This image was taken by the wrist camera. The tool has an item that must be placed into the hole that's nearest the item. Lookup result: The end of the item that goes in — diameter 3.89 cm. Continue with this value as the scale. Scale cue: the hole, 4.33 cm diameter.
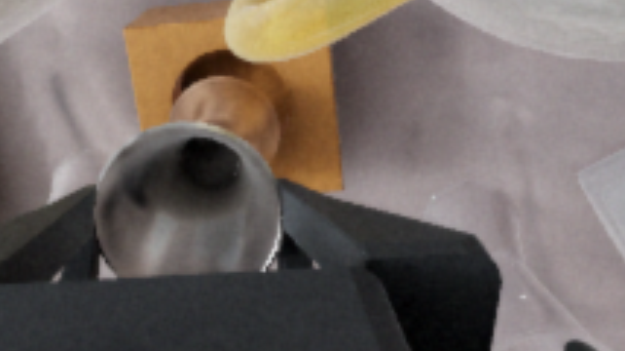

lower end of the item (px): (223, 131)
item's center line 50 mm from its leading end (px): (207, 170)
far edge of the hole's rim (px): (211, 159)
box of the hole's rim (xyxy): [171, 49, 290, 162]
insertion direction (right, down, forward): [0.08, -0.28, 0.96]
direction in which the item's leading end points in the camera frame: [0.04, -0.14, 0.99]
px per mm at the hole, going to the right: 2.8
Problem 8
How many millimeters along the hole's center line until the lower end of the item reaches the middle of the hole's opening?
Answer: Hard to tell from this far: roughly 6 to 32 mm. A closer look would settle it.
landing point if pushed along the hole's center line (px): (227, 121)
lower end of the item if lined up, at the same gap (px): (227, 116)
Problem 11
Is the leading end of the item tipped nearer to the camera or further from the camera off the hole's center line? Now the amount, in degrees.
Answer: further, 8°
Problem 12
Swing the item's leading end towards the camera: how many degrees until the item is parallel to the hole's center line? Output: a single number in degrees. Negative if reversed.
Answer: 8
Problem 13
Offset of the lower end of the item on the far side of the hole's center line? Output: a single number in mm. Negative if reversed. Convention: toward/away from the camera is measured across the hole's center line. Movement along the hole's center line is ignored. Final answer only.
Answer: 6
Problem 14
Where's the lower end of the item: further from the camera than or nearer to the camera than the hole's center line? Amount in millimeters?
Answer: further, 6 mm
